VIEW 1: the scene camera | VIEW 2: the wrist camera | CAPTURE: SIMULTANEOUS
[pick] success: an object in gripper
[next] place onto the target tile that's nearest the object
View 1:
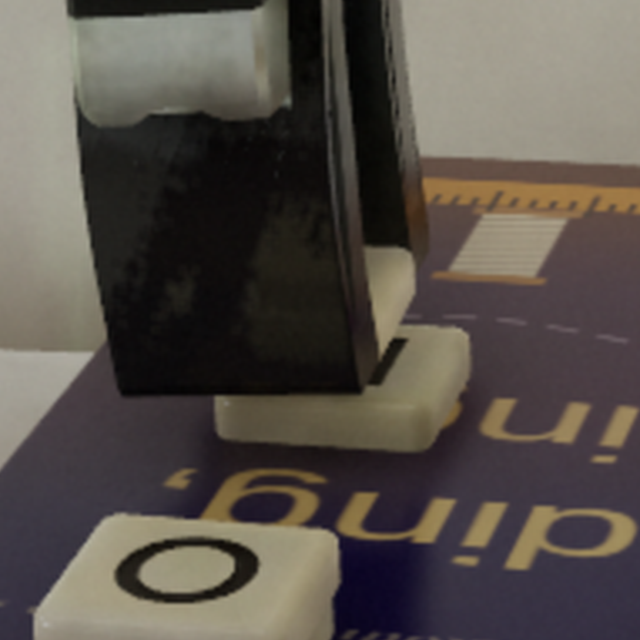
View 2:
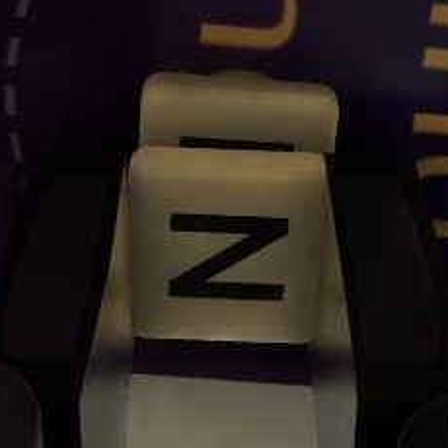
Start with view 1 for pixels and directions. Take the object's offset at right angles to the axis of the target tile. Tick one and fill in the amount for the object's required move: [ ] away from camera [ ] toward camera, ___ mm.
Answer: Toward camera, 2 mm
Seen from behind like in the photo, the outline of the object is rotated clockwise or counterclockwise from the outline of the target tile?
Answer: counterclockwise
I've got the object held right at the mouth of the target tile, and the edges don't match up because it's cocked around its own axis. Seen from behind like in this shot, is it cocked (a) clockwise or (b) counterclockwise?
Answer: b
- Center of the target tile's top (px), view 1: (343,358)
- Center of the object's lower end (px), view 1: (290,325)
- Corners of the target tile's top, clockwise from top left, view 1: (265,312), (474,324), (427,408), (208,394)
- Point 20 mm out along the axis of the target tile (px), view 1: (335,143)
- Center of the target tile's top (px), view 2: (234,183)
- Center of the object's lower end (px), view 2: (227,238)
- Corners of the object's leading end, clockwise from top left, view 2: (130,143), (332,152), (316,326), (130,319)
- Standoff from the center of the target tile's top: 3 mm
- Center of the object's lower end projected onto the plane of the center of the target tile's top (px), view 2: (227,227)
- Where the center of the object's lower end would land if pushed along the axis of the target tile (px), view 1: (292,354)
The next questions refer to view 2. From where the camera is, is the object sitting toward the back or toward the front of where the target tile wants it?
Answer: back
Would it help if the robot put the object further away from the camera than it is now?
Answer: No
